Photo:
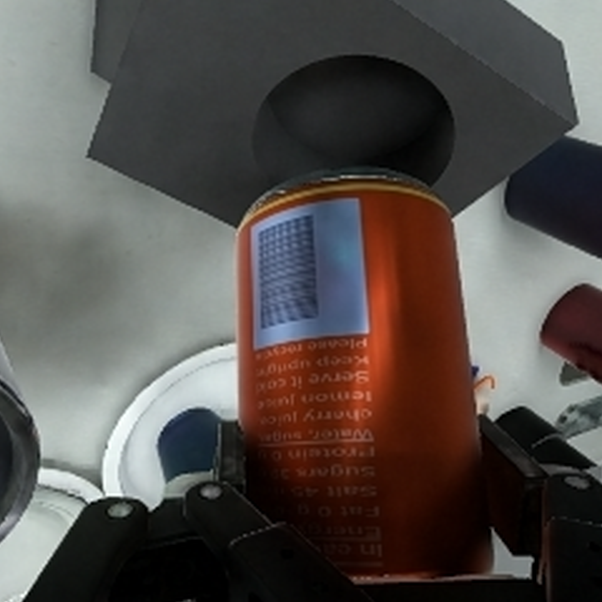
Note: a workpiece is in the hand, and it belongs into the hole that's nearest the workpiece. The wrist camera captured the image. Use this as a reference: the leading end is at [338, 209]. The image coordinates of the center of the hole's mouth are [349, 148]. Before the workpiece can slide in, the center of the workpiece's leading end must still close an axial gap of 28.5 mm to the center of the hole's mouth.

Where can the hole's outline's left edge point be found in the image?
[251, 142]

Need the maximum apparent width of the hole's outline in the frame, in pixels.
204 px

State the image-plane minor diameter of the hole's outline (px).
162 px

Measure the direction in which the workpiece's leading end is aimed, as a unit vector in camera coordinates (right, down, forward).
[-0.01, -0.97, 0.25]

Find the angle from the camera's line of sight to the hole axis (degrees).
40.4°

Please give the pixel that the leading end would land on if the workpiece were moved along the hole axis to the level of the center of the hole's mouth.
[345, 147]

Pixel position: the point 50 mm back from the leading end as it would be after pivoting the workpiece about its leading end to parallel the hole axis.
[324, 345]

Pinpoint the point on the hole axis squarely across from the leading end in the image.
[343, 210]

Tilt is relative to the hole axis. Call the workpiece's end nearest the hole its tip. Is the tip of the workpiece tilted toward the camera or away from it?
toward

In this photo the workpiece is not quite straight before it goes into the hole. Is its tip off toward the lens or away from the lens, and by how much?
Toward the lens, 17.2°
